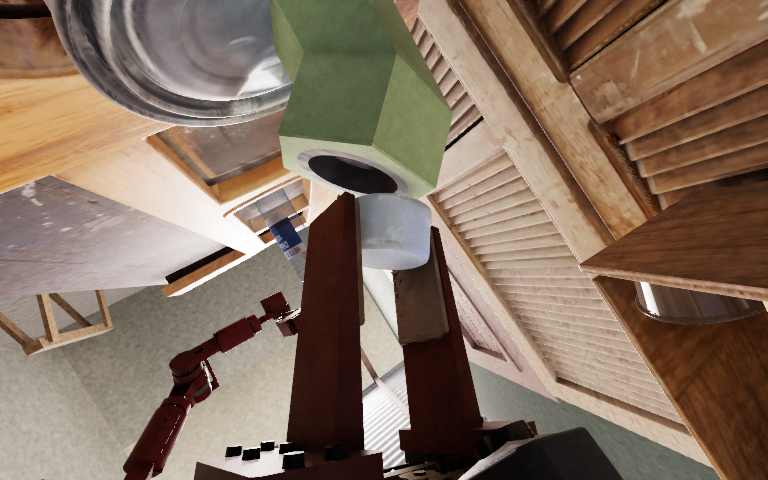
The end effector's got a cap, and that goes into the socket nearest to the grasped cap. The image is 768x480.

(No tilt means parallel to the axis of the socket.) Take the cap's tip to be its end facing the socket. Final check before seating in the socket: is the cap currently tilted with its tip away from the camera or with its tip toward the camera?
It is tilted with its tip 11° away from the camera.
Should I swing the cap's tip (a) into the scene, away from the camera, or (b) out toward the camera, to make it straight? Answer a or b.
b
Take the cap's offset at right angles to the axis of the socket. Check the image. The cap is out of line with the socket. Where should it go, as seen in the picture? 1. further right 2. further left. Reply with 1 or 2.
2
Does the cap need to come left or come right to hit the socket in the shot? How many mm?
Left, 15.3 mm
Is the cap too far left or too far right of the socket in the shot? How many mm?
Right, 15.3 mm
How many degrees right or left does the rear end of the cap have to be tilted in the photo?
9° left.
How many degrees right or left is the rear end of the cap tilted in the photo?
9° right.
